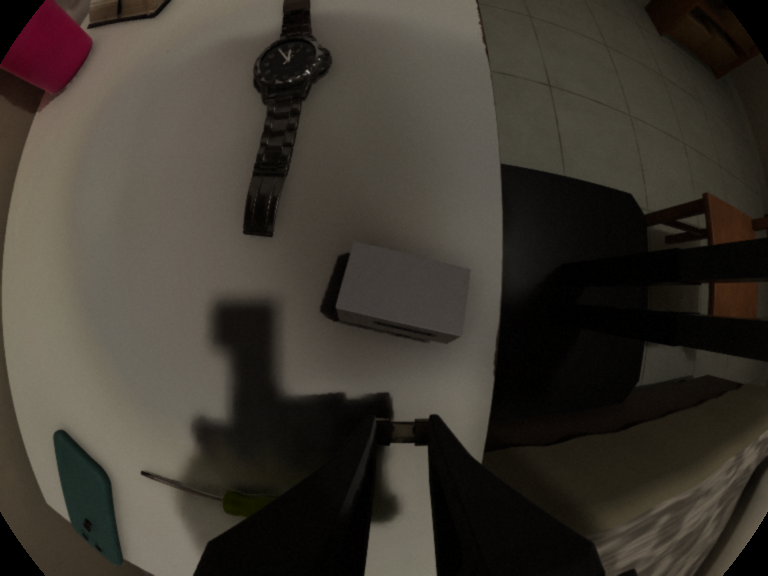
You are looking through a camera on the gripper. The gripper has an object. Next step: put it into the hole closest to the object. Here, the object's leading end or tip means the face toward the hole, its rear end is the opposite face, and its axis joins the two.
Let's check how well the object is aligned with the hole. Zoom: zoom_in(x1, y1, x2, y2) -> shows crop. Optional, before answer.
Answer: zoom_in(290, 280, 510, 500)
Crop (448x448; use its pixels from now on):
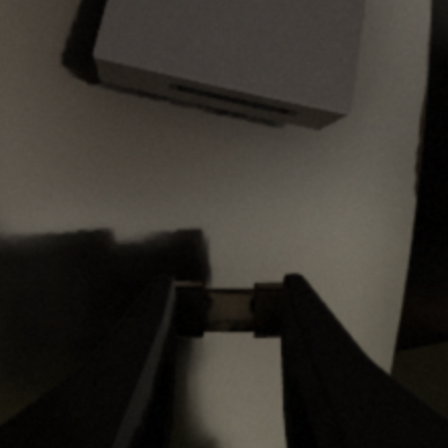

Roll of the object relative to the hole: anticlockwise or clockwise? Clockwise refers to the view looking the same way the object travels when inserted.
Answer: Anticlockwise

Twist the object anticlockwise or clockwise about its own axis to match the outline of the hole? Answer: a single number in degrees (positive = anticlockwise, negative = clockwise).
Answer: -8

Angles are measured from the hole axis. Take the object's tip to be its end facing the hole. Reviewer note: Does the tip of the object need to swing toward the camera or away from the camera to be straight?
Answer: The tip needs to swing 9° toward the camera.

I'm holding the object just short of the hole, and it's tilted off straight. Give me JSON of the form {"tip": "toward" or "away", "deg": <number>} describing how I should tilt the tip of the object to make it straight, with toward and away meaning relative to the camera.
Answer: {"tip": "toward", "deg": 9}

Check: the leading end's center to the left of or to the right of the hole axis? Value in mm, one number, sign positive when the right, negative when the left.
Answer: +6.2

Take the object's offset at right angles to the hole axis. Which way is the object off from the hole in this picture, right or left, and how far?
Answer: Right, 6.2 mm

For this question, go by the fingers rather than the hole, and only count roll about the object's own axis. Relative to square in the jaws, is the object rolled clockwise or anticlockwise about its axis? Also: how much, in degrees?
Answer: 1° clockwise

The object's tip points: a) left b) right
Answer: a

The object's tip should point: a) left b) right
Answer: b

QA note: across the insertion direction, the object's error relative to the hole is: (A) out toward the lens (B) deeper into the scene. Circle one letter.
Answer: B

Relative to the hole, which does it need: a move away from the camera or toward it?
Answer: toward

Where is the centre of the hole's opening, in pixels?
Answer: (233, 100)

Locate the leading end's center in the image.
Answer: (229, 282)

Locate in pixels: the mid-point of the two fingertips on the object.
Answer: (228, 299)

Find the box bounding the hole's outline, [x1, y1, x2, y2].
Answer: [177, 85, 290, 114]

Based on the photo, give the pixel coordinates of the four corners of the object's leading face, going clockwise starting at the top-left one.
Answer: (173, 281), (285, 281), (284, 282), (174, 282)

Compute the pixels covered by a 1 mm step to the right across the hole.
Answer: 5.3

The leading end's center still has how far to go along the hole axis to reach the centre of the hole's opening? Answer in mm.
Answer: 33.8 mm

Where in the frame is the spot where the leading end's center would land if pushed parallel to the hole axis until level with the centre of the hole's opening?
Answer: (264, 109)
